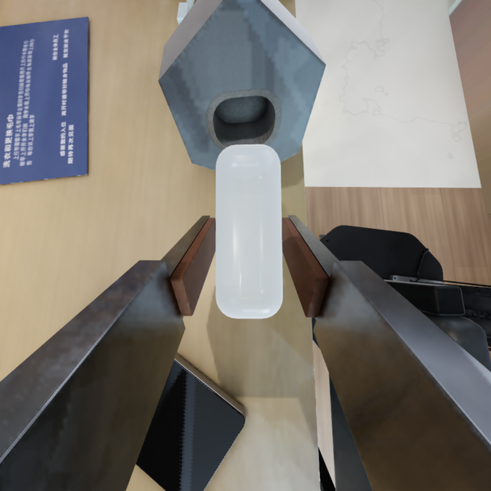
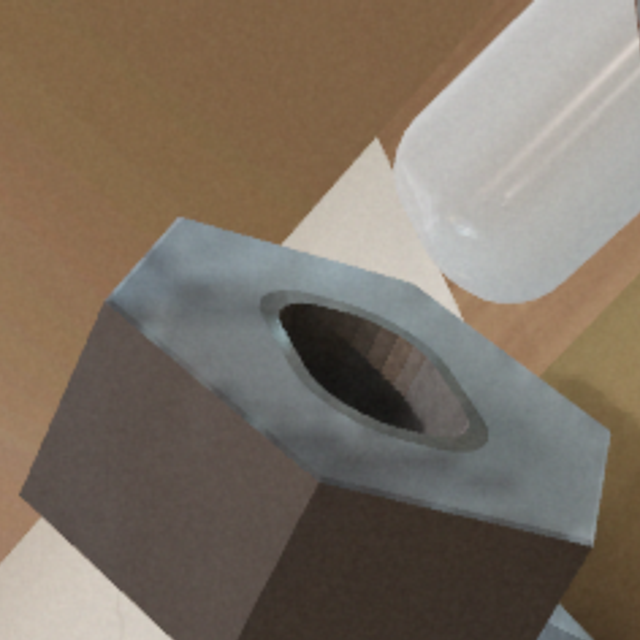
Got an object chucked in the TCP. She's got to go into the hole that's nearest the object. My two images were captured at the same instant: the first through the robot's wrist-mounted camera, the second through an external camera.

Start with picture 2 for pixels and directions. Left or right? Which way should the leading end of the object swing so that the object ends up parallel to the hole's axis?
right
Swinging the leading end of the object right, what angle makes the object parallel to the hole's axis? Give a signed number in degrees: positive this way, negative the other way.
19
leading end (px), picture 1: (247, 150)
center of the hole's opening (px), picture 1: (244, 125)
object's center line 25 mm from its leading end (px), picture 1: (248, 196)
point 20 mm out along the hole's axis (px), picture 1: (248, 149)
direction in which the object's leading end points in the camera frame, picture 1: [-0.01, -1.00, 0.04]
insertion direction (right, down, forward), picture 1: [-0.10, -0.93, 0.36]
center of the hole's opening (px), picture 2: (372, 367)
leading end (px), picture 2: (434, 250)
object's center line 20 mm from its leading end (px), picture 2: (535, 154)
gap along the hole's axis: 21 mm
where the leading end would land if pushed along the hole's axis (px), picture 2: (373, 368)
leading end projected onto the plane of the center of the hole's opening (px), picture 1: (244, 125)
